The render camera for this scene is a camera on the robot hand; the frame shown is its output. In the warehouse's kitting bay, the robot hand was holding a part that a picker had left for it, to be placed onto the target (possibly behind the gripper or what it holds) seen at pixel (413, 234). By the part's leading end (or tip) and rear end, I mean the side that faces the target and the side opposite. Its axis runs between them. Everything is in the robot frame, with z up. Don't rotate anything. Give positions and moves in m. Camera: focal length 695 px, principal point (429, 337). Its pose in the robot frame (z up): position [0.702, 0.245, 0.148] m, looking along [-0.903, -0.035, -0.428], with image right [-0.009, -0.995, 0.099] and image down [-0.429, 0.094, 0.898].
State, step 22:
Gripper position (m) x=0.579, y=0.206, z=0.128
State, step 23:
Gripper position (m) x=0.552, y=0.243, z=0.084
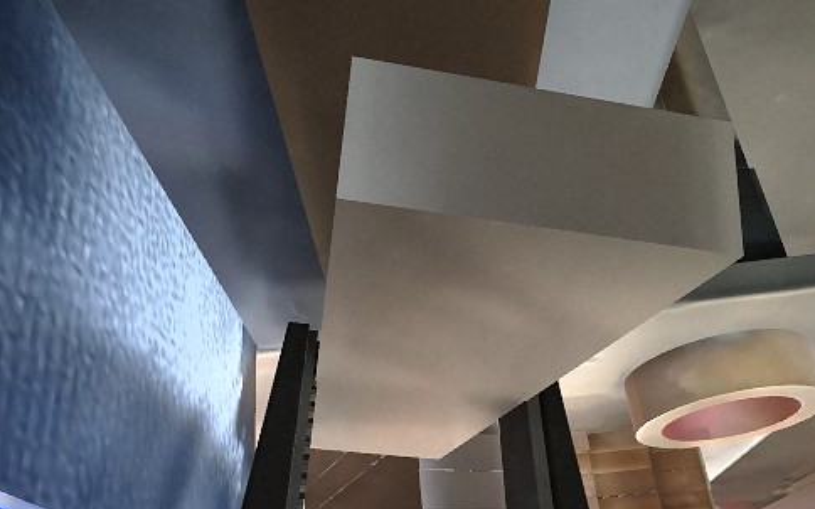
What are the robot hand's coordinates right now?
x=0.552, y=0.243, z=0.084

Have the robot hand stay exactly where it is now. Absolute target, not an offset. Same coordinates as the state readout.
x=0.552, y=0.243, z=0.084

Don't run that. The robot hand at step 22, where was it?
x=0.579, y=0.206, z=0.128

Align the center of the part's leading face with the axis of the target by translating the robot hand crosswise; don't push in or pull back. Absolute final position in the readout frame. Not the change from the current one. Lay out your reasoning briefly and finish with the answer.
Now at x=0.552, y=0.243, z=0.084
Move by x=0.012, y=0.000, z=0.000
x: 0.552 + 0.012 = 0.564
y: 0.243 + 0.000 = 0.243
z: 0.084 + 0.000 = 0.084
Final answer: x=0.564, y=0.243, z=0.084
